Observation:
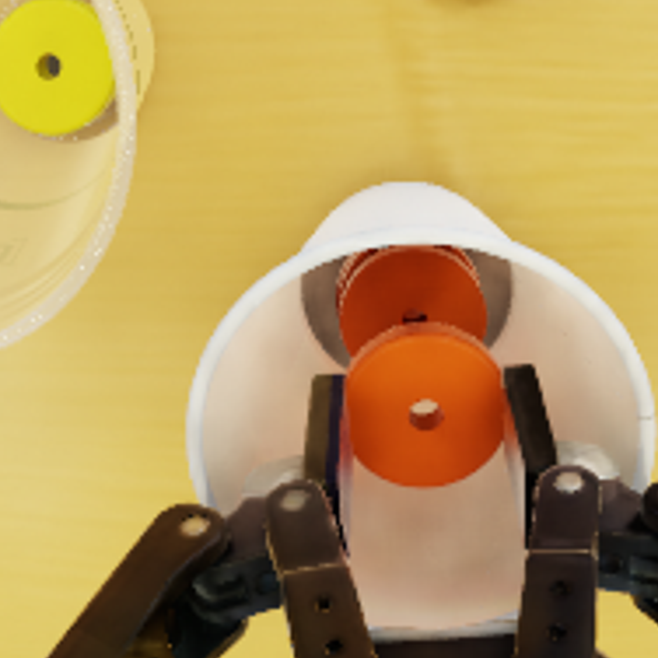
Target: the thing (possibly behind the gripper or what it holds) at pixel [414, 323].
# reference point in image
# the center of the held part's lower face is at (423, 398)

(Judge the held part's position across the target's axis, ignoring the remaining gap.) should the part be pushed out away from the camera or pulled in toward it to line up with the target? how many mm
pulled in toward the camera, 6.9 mm

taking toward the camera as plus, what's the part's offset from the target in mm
-6.9 mm

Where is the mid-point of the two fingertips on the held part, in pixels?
(424, 399)

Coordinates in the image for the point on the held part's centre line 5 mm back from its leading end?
(424, 408)

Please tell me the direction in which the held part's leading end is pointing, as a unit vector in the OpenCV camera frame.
[-0.13, -0.31, 0.94]

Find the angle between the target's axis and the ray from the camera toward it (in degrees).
20°

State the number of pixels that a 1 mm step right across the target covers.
3.9

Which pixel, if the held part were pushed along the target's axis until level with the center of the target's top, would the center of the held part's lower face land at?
(417, 348)

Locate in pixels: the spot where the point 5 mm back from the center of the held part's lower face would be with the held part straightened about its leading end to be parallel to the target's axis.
(424, 408)

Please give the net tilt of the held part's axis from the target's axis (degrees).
1°
